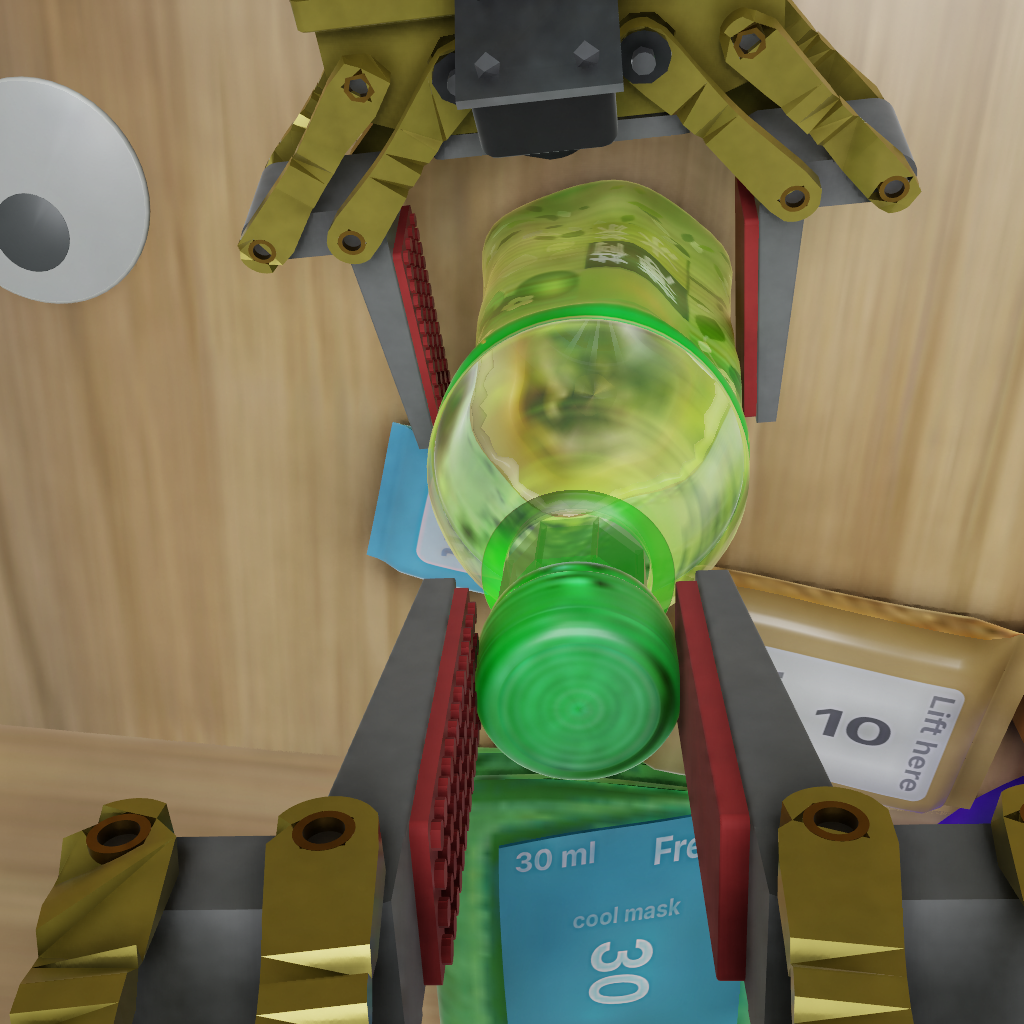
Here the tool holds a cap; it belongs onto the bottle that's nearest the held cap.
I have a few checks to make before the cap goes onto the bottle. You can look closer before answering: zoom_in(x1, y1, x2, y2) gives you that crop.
zoom_in(450, 490, 750, 790)
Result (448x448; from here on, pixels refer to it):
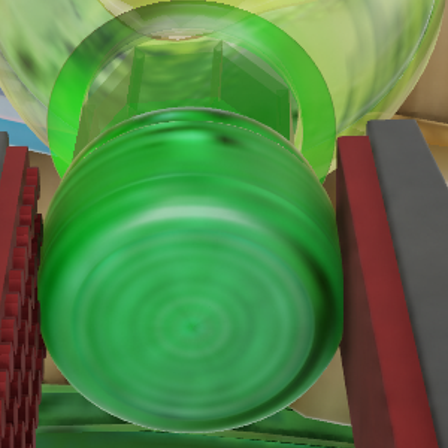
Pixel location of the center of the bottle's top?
[184, 196]
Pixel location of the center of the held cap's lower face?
[189, 221]
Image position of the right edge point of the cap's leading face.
[326, 229]
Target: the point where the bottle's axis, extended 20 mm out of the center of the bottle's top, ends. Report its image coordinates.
[175, 305]
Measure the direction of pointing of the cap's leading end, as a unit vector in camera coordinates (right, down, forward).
[0.03, -0.49, 0.87]
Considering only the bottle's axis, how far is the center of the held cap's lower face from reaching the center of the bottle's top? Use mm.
4.7 mm
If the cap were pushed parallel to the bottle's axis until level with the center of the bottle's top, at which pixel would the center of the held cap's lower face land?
[191, 197]
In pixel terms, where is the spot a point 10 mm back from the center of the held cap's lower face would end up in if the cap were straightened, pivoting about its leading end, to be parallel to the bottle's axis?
[184, 276]
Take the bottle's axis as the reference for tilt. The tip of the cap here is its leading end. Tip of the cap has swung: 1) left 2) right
1
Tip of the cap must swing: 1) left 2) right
2
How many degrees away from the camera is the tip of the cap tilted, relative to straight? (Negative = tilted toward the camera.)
-3°
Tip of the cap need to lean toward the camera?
No
